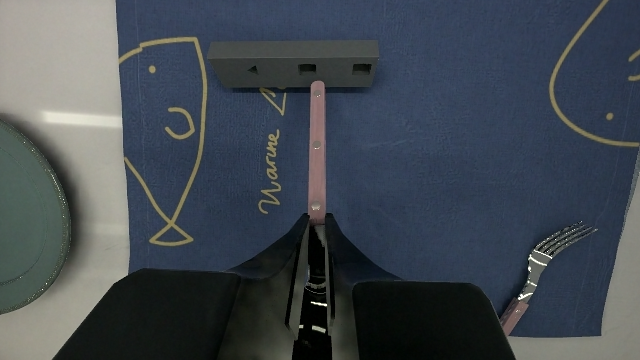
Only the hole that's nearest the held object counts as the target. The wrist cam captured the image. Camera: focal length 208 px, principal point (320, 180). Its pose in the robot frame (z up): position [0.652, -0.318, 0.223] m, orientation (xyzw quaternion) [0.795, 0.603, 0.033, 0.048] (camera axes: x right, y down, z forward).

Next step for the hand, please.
Twist the held object 6° clockwise, as seen from its back end. Shift the held object 10 mm left. Then guide it straight in.
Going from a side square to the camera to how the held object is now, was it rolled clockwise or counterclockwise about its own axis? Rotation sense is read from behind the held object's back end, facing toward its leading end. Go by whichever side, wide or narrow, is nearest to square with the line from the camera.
counterclockwise
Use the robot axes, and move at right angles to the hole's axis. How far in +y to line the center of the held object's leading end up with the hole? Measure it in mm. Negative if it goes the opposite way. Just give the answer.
-9
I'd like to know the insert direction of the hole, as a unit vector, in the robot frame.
[-0.86, 0.26, -0.45]
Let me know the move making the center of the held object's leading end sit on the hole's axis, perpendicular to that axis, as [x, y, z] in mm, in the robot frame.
[-2.9, -9.2, 0.4]
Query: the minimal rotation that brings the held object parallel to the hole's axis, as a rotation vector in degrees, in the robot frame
[0, -2, 0]
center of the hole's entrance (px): (307, 70)
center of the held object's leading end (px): (318, 83)
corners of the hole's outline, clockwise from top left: (297, 64), (315, 63), (316, 75), (299, 75)
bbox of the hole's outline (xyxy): [297, 63, 316, 75]
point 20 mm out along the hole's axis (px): (306, 88)
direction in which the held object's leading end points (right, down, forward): [0.01, -0.95, 0.31]
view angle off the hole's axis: 42°
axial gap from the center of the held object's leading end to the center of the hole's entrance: 14 mm
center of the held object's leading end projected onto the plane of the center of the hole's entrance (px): (318, 70)
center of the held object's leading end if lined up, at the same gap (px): (306, 83)
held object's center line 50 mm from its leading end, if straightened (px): (316, 135)
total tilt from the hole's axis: 2°
